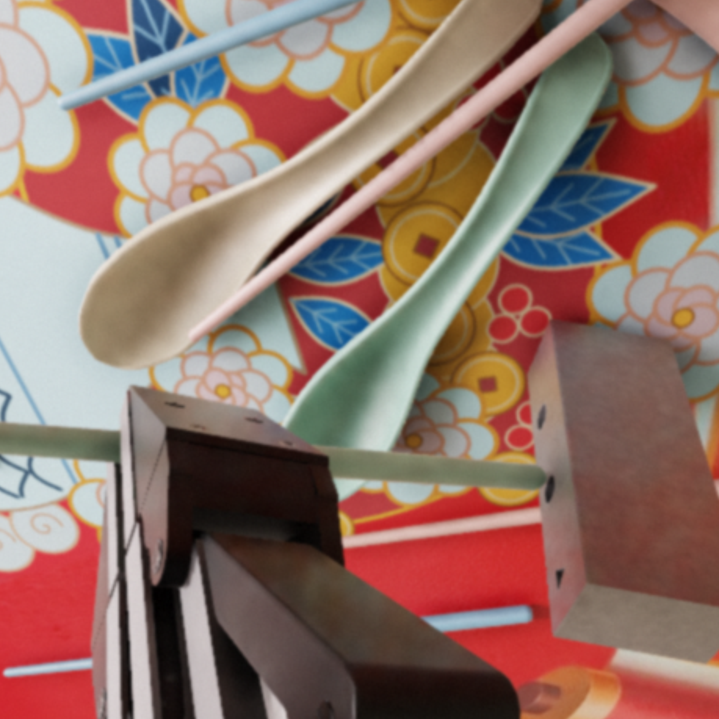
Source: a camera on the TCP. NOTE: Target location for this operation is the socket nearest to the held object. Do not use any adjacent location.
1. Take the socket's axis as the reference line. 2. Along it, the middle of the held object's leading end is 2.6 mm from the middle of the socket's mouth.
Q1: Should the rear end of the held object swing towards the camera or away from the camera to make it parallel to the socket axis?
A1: Away
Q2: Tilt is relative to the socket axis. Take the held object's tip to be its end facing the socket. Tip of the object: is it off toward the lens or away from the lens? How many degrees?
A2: Away from the lens, 30.0°
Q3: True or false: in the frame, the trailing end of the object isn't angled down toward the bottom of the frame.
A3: False
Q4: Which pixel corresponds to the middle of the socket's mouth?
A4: (549, 489)
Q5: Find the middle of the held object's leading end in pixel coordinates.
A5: (540, 478)
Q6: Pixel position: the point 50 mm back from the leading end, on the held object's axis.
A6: (379, 466)
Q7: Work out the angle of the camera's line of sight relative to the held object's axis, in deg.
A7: 44.0°
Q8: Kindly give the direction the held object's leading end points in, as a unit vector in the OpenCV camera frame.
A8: [0.86, 0.07, 0.50]
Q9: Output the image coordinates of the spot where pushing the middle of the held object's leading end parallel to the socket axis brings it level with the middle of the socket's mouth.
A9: (551, 479)
